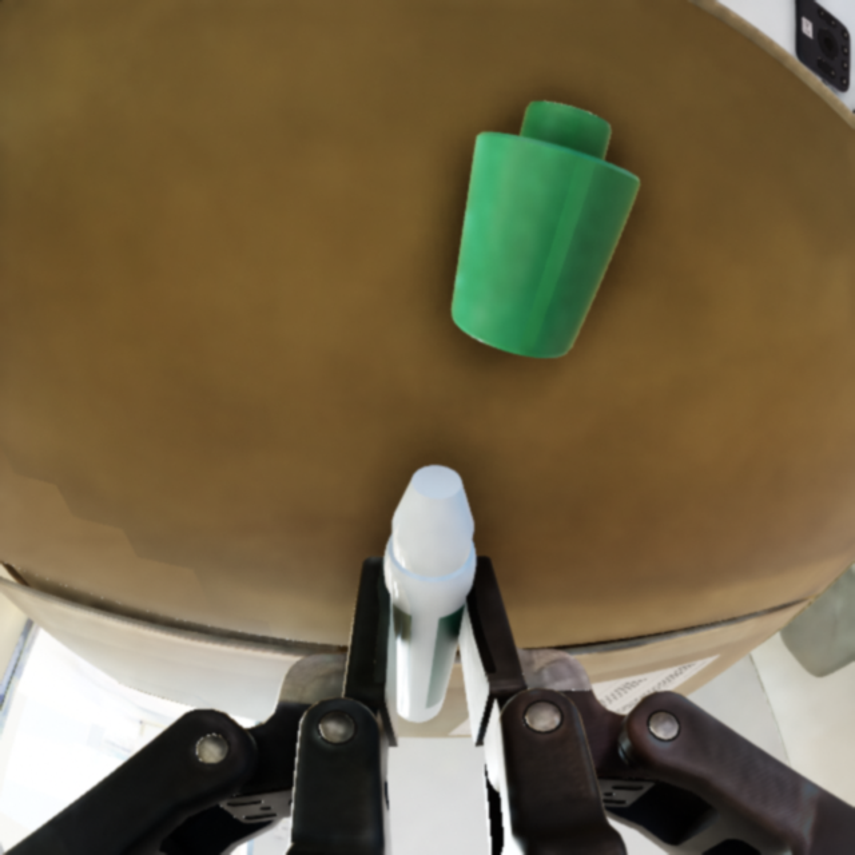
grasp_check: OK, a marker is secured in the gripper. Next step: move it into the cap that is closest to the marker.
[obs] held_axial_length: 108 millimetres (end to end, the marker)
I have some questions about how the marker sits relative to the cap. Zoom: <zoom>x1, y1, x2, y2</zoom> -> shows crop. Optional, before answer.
<zoom>130, 210, 660, 740</zoom>
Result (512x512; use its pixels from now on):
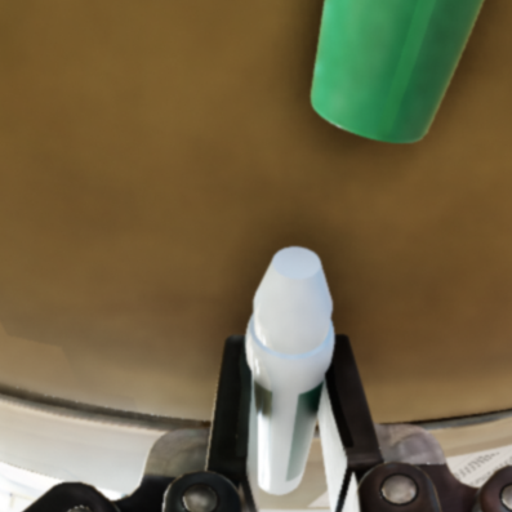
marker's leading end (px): (296, 262)
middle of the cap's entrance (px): (369, 114)
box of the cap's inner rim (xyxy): [315, 92, 420, 141]
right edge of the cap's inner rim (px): (420, 130)
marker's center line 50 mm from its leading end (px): (284, 405)
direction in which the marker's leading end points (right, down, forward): [0.05, -0.82, -0.57]
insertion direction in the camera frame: [0.18, -0.79, -0.59]
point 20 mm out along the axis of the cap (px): (333, 228)
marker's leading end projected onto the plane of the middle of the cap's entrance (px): (337, 111)
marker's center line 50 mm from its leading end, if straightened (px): (258, 397)
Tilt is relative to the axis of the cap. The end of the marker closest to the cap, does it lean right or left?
It leans left.
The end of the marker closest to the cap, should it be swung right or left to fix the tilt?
It should be swung right.
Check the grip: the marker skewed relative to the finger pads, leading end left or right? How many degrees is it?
right, 0.6°
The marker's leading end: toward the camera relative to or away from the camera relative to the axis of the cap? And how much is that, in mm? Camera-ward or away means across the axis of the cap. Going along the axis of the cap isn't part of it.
toward, 2.3 mm
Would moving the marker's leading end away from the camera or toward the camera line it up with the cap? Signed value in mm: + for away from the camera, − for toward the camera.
2.3
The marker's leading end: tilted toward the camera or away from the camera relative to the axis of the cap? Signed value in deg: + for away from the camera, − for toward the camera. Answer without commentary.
0.2
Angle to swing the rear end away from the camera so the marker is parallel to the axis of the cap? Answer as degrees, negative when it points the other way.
0.2
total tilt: 8.0°
